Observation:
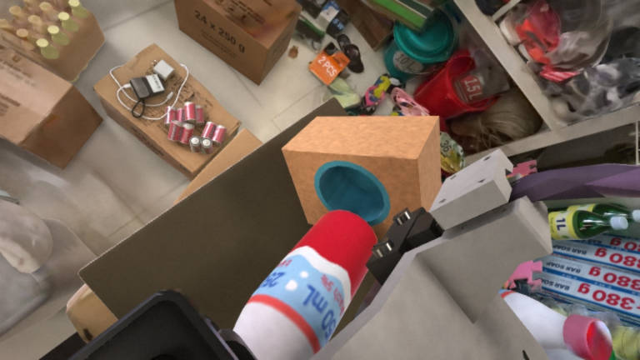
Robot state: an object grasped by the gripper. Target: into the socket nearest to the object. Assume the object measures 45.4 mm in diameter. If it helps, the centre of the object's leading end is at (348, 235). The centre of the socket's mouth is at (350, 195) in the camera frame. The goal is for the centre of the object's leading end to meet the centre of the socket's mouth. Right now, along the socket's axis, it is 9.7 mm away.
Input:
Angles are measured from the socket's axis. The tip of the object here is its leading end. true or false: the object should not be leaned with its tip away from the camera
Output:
true
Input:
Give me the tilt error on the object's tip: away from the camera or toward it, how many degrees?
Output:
Away from the camera, 8°
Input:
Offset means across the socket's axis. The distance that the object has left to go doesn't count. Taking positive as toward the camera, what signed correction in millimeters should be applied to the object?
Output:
+25 mm
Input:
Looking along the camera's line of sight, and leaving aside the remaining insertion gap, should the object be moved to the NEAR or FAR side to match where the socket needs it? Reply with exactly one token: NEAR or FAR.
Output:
NEAR
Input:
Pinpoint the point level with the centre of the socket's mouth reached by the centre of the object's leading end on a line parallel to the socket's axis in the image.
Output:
(354, 225)
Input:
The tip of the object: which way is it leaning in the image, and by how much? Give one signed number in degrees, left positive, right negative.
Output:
-4°
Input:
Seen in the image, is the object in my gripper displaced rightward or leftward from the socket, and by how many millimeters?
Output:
Rightward, 14 mm
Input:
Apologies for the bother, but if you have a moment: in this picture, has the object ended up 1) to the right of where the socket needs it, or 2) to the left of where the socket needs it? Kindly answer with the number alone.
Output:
1
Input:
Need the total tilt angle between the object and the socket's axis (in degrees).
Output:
9°
